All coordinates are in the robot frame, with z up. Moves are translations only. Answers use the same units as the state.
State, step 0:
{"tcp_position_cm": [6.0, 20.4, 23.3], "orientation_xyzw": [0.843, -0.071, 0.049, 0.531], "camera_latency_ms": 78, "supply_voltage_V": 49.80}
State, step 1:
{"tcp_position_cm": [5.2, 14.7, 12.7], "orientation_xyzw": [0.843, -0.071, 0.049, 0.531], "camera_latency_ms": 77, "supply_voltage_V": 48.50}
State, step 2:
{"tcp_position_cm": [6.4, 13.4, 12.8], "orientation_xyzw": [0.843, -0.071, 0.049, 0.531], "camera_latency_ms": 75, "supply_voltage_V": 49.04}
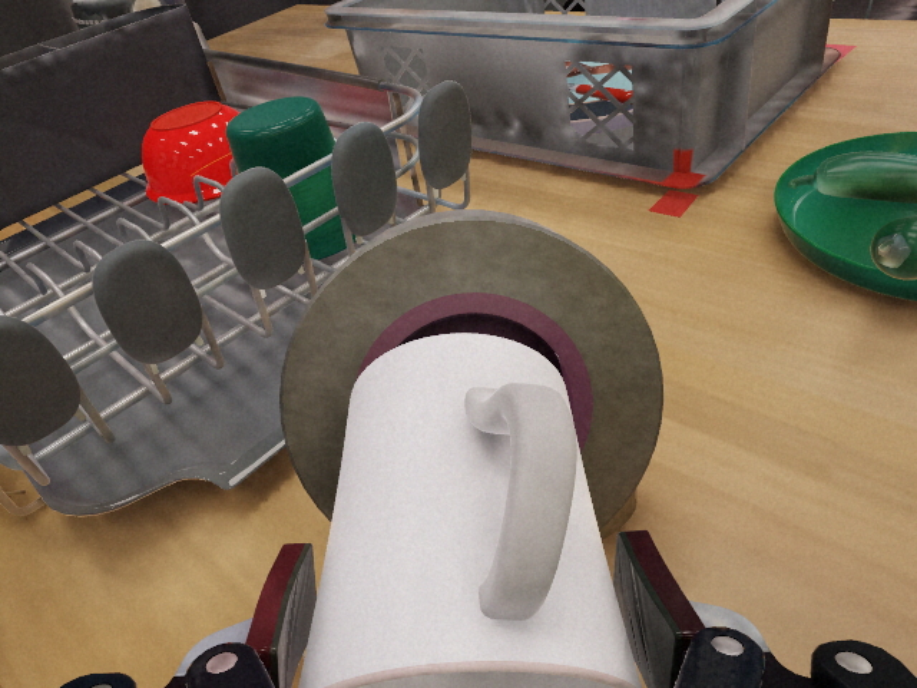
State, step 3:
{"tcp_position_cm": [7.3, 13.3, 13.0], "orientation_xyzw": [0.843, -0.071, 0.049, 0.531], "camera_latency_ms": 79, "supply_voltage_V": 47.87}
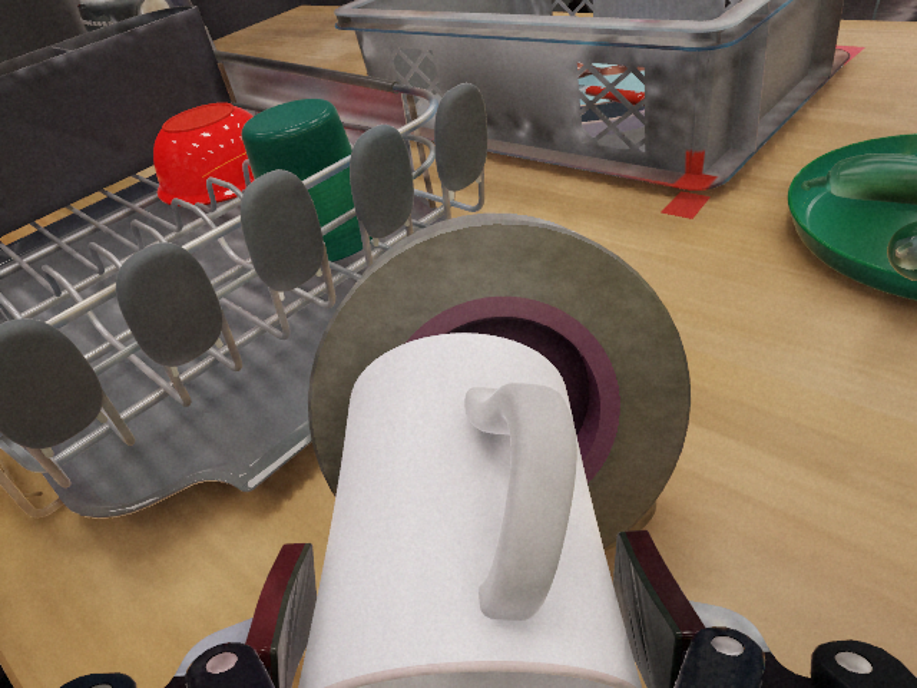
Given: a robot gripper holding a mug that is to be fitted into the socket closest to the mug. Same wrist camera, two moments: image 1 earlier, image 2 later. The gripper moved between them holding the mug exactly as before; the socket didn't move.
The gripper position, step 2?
[6.4, 13.4, 12.8]
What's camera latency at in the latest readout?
79 ms
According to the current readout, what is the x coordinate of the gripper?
7.3
